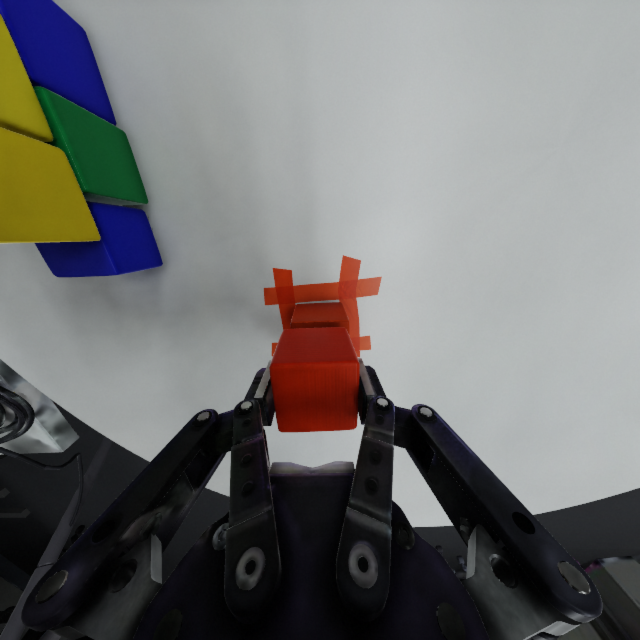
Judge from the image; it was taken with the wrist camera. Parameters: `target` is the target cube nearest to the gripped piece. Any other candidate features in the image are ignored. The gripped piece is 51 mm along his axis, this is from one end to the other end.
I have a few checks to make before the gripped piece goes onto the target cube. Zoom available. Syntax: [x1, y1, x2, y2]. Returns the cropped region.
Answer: [230, 300, 380, 450]
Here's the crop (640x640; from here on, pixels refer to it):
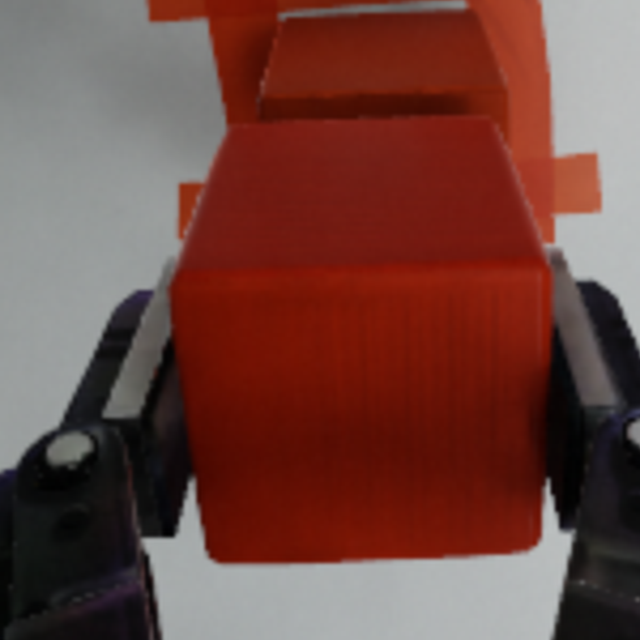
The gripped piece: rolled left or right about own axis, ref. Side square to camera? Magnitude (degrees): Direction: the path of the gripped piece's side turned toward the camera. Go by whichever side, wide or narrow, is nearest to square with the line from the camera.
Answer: left, 3°
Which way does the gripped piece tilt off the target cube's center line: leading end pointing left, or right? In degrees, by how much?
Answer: 0°
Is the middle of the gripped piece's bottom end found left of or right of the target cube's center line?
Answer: left
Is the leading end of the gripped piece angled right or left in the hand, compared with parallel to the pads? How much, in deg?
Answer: 0°
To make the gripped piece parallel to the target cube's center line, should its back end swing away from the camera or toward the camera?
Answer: away
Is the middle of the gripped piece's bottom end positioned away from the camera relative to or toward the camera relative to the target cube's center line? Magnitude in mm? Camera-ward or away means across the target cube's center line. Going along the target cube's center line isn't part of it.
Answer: away, 1.2 mm
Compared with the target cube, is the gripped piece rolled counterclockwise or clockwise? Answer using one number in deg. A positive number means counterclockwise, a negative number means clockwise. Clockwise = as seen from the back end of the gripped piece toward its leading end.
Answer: -1
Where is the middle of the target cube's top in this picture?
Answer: (388, 204)
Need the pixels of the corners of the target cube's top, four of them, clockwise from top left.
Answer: (253, 97), (512, 87), (507, 300), (277, 309)
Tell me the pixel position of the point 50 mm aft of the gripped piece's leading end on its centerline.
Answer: (362, 429)
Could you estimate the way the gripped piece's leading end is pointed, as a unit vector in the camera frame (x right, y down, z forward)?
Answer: [-0.01, -0.35, 0.94]
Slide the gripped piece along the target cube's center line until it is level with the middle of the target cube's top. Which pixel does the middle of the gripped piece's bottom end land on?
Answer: (367, 209)
